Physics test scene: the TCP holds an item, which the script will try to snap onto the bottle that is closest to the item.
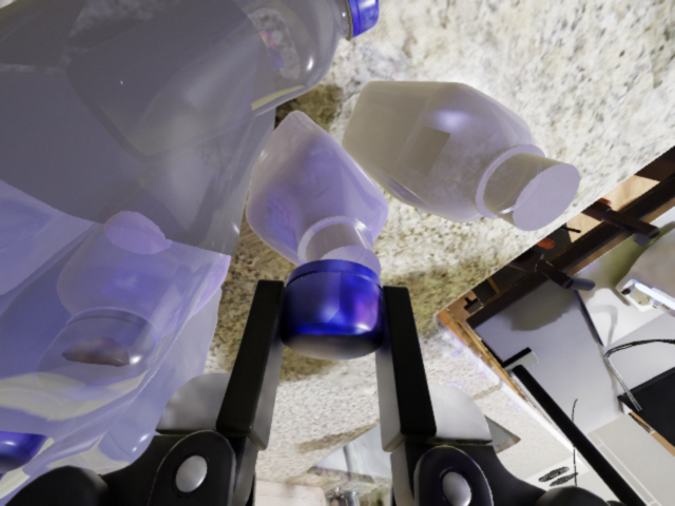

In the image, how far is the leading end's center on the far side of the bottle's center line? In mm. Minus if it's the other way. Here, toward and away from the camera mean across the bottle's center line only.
-4.4
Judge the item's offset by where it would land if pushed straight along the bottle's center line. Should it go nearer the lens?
No
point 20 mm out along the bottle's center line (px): (363, 317)
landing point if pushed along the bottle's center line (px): (329, 272)
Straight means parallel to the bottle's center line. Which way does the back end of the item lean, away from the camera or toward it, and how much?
Away from the camera, 15 degrees.
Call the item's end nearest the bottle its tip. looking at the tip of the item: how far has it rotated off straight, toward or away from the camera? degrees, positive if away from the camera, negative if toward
-15°
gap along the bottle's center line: 8.1 mm
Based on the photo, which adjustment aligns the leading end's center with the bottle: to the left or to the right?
right
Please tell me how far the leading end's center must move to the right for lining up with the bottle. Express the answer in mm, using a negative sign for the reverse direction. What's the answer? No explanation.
5.3
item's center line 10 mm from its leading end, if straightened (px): (341, 309)
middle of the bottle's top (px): (346, 276)
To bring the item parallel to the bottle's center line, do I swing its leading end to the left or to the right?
left
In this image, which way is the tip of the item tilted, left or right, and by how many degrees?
Right, 18 degrees
